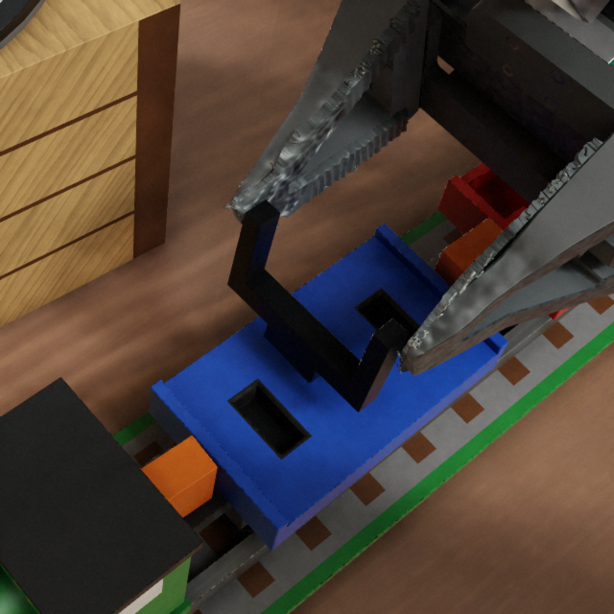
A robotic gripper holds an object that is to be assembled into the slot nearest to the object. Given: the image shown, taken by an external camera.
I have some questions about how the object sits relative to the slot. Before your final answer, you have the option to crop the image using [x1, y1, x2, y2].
[160, 220, 440, 500]
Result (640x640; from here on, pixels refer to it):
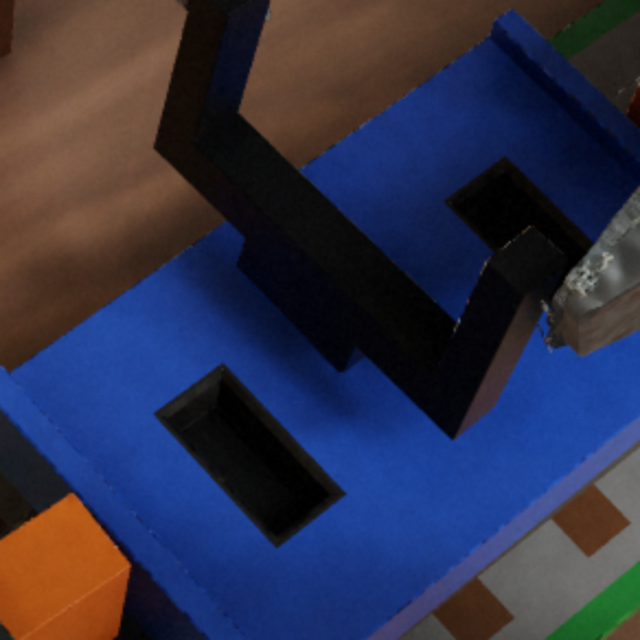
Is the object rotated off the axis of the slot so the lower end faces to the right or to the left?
left
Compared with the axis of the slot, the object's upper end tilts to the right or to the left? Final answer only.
right
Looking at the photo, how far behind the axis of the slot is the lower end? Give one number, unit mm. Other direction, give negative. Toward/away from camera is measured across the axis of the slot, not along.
+16.1
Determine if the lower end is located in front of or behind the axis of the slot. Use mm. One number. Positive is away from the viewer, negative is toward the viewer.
+16.1
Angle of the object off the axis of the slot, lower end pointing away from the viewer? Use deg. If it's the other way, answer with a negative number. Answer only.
-3
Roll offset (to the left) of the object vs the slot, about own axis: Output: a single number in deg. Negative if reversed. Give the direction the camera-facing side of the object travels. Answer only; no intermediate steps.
-2
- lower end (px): (307, 312)
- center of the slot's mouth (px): (249, 453)
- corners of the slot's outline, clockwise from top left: (164, 415), (222, 373), (334, 492), (277, 537)
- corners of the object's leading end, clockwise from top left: (234, 276), (275, 246), (380, 348), (340, 379)
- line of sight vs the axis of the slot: 27°
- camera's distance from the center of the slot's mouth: 34.4 cm
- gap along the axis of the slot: 10.8 mm
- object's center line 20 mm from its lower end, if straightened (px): (328, 232)
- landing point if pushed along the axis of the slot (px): (296, 351)
